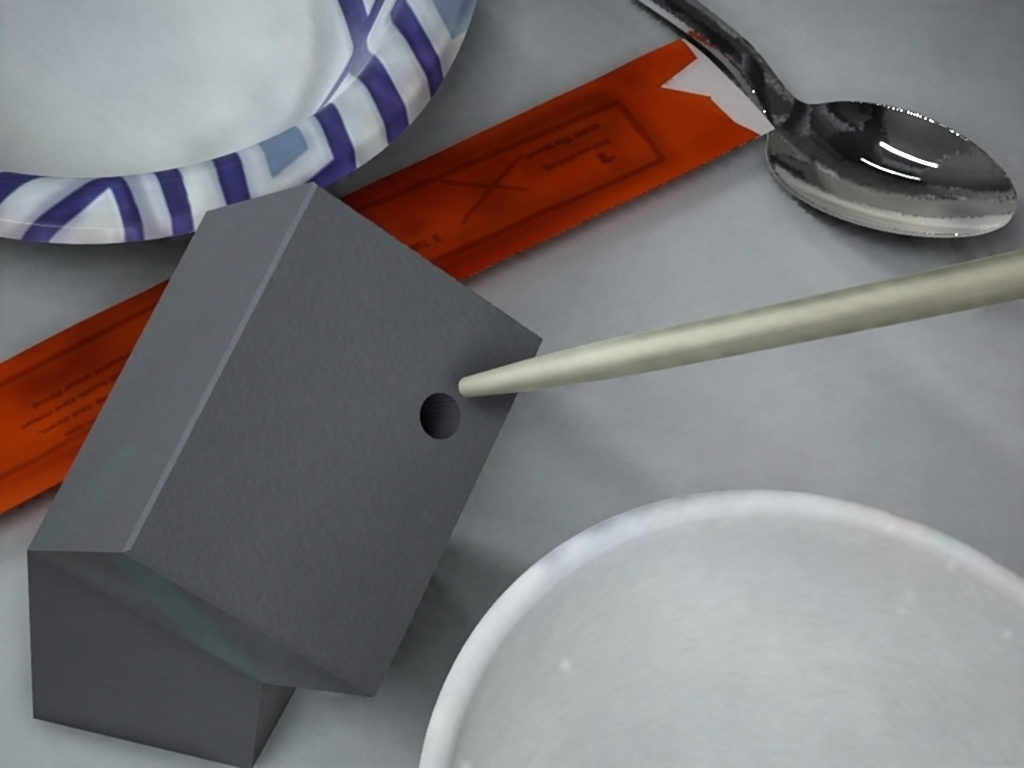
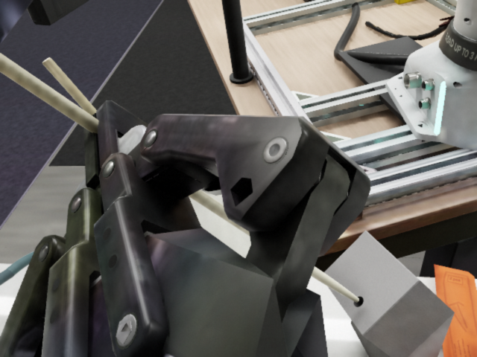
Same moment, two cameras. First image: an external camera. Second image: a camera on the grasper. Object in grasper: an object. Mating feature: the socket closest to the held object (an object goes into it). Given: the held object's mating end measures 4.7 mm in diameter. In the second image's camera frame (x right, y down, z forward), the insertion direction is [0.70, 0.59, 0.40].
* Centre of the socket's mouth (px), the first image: (440, 416)
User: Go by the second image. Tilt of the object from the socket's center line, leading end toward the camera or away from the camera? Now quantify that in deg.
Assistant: Away, 6°
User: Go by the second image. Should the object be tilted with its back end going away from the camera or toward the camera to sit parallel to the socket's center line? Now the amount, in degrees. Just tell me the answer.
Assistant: Away, 6°
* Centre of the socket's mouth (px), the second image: (358, 301)
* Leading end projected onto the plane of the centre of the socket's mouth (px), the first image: (446, 389)
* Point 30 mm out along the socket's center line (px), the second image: (325, 275)
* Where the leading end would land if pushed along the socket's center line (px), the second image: (362, 304)
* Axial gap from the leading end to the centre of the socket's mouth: 5.1 mm
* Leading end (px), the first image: (464, 387)
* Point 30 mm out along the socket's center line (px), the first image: (555, 406)
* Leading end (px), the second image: (357, 300)
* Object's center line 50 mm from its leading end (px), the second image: (300, 262)
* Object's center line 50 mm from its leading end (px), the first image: (702, 336)
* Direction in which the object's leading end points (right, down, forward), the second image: [0.70, 0.52, 0.49]
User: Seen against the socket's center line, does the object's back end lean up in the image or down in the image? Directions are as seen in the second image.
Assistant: Down
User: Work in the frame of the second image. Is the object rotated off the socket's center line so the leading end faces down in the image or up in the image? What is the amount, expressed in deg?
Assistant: Up, 3°
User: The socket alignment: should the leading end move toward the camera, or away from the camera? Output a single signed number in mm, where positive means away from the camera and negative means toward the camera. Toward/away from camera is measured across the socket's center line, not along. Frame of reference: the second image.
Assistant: +3.9
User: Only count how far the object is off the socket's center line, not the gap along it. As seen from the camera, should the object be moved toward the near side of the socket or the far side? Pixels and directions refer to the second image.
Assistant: far
